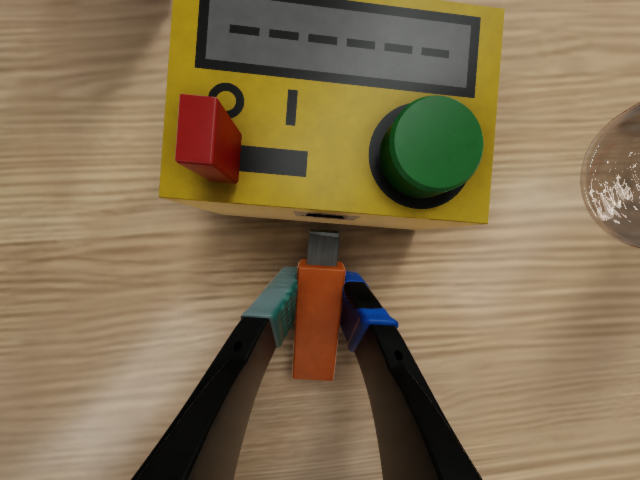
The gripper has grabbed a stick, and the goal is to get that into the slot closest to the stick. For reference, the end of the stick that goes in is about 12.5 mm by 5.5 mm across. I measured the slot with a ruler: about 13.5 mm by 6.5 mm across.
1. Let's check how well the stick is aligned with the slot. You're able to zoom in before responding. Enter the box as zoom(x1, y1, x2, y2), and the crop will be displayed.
zoom(270, 170, 460, 360)
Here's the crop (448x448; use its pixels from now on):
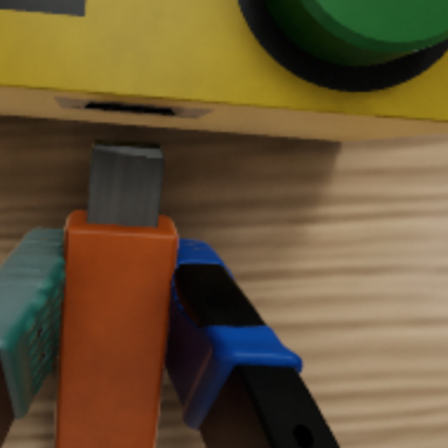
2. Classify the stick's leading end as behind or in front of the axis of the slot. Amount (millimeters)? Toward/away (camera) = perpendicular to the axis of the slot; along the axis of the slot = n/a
Hard to tell from this view: probably between 4.0 mm in front and 10.0 mm behind. I'd look again from closer, or from another side.
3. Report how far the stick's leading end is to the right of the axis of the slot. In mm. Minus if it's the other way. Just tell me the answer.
-0.2
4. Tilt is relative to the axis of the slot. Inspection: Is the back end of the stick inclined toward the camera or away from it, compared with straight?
The back end is inclined 14° away from the camera.
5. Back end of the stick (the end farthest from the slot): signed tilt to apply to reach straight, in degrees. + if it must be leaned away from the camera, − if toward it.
-14°
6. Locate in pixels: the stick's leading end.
[127, 143]
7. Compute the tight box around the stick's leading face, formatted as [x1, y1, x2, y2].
[90, 137, 165, 149]
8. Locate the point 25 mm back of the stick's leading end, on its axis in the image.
[117, 275]
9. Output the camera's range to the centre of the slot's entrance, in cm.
7.8 cm
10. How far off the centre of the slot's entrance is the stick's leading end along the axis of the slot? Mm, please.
5.4 mm
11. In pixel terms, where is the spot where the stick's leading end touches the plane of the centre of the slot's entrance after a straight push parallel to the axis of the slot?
[130, 111]
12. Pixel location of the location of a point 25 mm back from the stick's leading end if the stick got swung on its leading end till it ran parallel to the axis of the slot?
[117, 288]
